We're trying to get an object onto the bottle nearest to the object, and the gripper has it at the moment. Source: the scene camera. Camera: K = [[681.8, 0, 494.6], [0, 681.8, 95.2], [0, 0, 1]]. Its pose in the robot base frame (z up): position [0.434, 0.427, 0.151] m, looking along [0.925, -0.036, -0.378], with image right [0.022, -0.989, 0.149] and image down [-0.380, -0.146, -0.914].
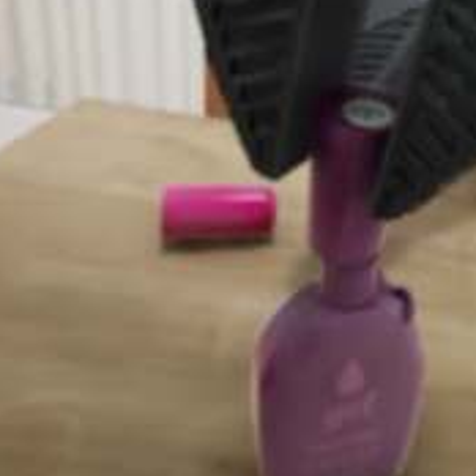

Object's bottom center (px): x=345, y=238
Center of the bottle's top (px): x=349, y=254
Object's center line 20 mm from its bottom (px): x=357, y=158
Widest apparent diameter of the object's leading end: 78 px
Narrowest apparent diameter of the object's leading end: 54 px
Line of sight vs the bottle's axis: 54 deg
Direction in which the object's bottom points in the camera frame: [-0.22, 0.84, 0.50]
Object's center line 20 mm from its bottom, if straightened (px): x=352, y=149
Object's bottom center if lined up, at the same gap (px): x=351, y=231
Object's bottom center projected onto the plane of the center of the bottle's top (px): x=343, y=261
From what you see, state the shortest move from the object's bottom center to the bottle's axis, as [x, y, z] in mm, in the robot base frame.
[2.4, -0.8, 0.0]
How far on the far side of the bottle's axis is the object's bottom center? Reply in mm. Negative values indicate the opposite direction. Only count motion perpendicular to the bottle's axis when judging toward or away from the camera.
-2.2
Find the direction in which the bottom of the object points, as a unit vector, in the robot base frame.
[0.14, 0.08, -0.99]
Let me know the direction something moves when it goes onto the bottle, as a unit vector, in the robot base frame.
[0.00, 0.00, -1.00]
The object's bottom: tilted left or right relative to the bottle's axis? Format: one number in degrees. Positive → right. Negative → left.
-3
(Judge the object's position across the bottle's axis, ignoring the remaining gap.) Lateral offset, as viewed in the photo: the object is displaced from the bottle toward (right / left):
Left
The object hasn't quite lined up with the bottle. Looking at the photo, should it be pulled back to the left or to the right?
It should be pulled back to the right.
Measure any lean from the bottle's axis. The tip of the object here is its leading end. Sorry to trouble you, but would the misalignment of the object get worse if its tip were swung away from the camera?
Yes
